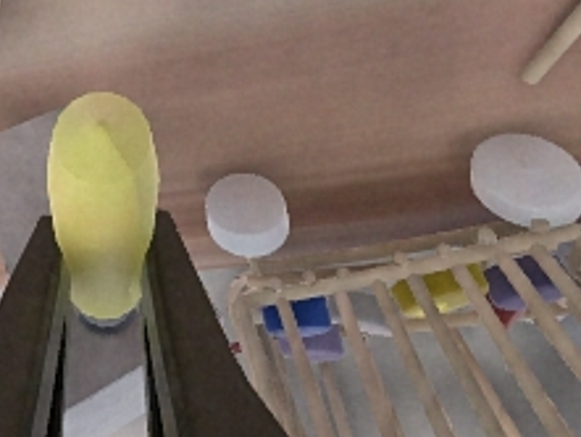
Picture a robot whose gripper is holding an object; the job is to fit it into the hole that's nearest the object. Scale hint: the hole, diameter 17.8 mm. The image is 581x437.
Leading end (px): (105, 293)
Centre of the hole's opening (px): (106, 296)
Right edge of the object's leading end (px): (134, 289)
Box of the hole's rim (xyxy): [72, 261, 140, 335]
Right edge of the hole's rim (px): (140, 293)
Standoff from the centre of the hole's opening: 17.7 mm
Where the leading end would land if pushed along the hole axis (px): (108, 323)
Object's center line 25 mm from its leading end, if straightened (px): (100, 240)

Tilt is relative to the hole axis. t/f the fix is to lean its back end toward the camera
false

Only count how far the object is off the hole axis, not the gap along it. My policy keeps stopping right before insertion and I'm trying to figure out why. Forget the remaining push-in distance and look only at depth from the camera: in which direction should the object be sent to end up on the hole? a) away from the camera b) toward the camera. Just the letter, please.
a
